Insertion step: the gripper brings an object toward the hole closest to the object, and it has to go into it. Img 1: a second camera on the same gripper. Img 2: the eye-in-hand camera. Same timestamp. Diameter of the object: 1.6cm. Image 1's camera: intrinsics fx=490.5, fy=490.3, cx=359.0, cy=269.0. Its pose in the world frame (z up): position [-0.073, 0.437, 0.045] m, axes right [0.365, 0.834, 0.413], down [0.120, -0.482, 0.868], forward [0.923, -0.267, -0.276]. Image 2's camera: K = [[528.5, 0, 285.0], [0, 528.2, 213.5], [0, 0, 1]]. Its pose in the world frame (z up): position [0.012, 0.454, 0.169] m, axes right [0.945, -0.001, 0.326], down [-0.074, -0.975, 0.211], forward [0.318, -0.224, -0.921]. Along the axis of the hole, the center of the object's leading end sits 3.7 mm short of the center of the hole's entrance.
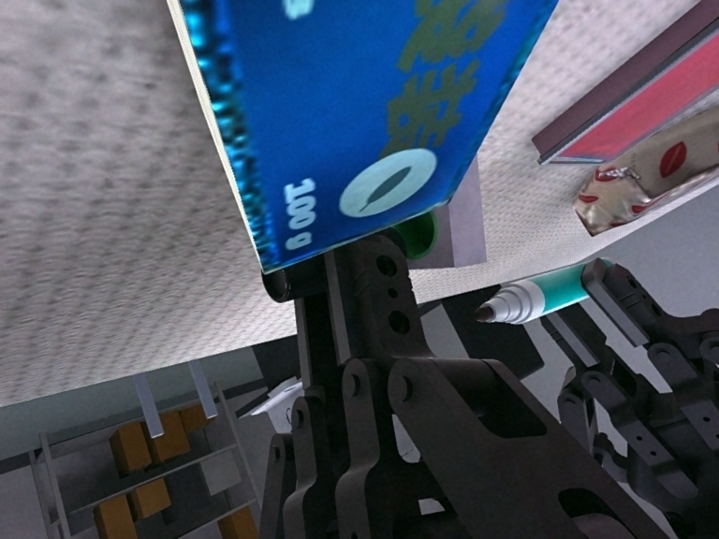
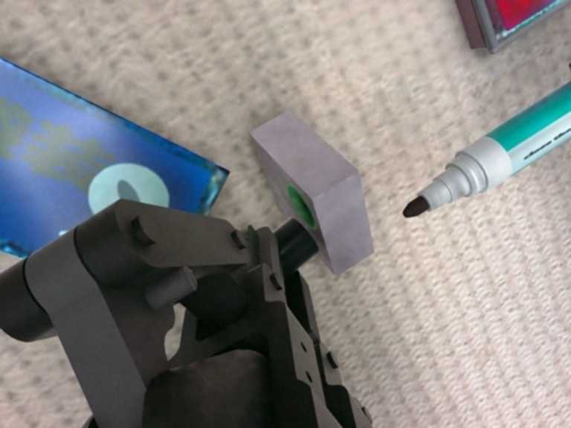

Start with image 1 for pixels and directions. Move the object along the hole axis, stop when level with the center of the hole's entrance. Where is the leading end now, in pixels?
(397, 248)
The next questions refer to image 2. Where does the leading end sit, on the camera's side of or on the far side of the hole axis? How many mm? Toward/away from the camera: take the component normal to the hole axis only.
Far side, 2 mm
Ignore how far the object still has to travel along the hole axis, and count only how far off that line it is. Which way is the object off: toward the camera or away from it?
Away from the camera, 2 mm.
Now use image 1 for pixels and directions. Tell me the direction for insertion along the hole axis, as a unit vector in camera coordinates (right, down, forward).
[0.71, -0.11, 0.70]
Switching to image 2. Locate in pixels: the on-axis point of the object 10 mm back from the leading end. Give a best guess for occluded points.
(283, 251)
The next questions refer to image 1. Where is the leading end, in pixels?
(389, 249)
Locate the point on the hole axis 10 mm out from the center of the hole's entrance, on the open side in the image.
(391, 230)
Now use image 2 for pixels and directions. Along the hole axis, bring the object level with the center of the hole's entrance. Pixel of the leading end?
(313, 229)
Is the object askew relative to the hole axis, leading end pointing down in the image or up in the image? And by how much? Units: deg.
Up, 6.8 degrees
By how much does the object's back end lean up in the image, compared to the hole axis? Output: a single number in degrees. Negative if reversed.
-6.8
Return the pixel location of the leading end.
(305, 234)
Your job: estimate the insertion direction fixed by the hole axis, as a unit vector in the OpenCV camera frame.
[0.84, -0.51, 0.18]
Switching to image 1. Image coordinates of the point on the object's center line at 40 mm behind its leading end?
(286, 275)
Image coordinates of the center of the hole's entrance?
(412, 228)
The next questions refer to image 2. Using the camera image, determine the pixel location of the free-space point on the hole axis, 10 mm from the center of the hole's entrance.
(277, 221)
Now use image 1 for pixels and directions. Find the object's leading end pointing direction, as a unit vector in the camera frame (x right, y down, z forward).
[0.75, -0.20, 0.63]
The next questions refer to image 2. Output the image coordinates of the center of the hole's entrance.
(301, 206)
